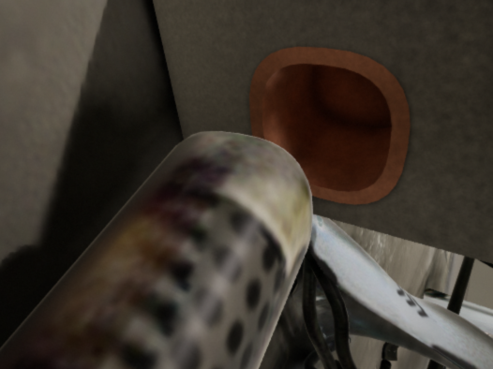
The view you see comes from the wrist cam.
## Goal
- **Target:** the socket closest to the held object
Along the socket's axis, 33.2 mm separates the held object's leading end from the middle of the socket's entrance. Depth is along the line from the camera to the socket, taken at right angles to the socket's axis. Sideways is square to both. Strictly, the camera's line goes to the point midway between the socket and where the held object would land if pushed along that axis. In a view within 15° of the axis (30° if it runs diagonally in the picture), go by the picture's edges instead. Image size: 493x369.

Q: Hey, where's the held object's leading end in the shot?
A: (249, 185)
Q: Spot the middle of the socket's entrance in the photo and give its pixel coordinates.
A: (320, 131)
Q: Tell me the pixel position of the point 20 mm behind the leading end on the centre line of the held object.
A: (206, 253)
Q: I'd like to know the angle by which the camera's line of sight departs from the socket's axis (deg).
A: 37
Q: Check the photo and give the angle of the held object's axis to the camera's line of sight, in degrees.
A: 49
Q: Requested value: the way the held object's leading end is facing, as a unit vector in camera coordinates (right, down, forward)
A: [0.47, -0.60, 0.65]
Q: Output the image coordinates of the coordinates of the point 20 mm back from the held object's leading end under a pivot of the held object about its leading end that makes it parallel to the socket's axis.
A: (197, 246)
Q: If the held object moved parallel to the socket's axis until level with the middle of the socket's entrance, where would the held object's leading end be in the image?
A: (309, 115)
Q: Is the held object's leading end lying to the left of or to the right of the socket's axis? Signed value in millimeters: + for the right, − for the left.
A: -5.0
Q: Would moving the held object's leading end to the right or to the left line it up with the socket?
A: right
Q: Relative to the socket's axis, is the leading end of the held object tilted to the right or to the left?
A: left
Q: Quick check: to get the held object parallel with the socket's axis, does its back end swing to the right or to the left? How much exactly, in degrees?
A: 6° left
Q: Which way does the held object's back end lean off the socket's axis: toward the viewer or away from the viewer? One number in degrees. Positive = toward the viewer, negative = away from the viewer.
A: 0
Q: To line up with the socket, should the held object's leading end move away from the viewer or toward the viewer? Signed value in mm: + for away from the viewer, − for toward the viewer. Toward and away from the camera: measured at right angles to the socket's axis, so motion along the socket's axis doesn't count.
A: 1.9
